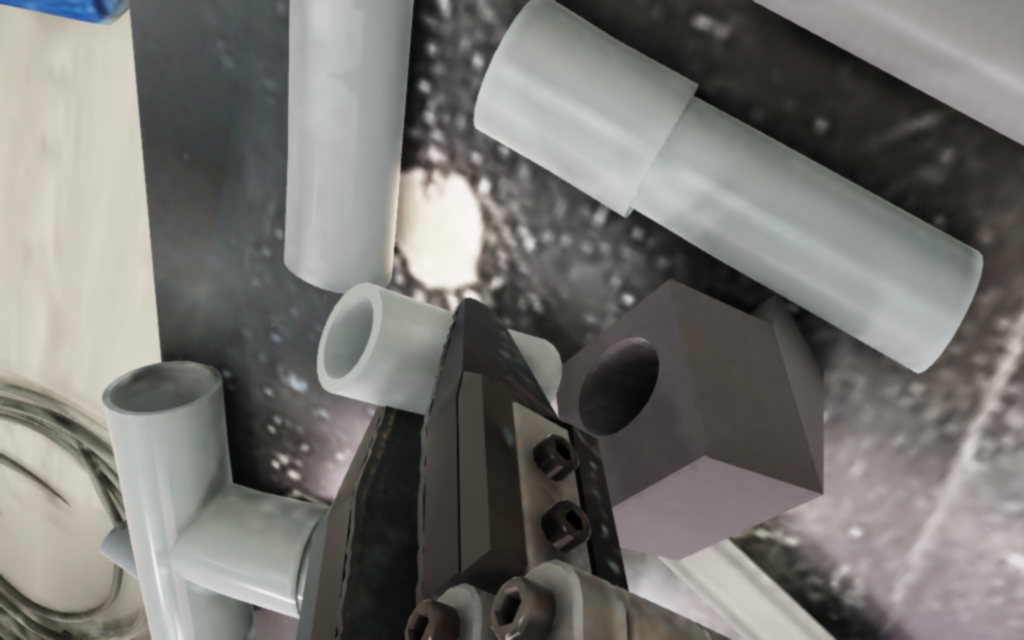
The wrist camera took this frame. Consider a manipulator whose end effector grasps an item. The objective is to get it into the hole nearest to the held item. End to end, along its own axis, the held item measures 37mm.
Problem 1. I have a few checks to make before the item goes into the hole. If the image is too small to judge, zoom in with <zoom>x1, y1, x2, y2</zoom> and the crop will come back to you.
<zoom>260, 60, 840, 640</zoom>
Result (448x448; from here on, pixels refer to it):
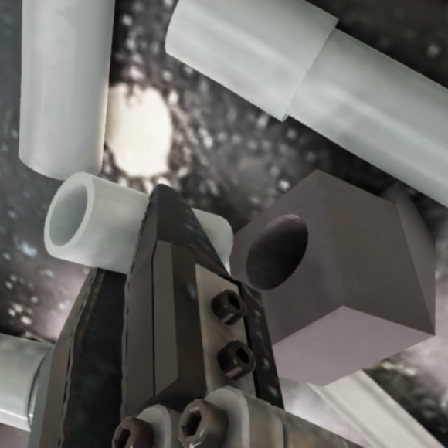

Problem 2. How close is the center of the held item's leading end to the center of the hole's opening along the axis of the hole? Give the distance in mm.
19 mm

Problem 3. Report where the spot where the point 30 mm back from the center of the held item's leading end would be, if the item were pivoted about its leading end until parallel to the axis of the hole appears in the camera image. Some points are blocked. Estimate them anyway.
[85, 212]

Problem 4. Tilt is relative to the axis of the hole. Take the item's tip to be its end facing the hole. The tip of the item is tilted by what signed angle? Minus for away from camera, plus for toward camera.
-12°

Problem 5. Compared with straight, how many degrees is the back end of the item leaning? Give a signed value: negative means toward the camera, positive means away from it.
-12°

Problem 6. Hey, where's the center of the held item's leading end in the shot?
[200, 250]

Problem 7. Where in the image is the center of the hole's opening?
[275, 251]

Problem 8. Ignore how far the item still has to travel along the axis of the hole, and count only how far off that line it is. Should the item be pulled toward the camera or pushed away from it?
pulled

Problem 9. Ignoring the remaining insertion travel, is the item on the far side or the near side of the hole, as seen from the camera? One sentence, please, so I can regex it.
It is on the far side.

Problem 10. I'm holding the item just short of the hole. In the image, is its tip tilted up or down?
Up

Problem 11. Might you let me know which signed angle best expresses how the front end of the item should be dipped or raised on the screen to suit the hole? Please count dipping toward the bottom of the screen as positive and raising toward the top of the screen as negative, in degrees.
+2°

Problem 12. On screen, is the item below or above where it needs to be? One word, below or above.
below

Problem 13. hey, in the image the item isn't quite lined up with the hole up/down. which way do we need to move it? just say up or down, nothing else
up

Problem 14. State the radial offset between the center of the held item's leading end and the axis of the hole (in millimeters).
6 mm
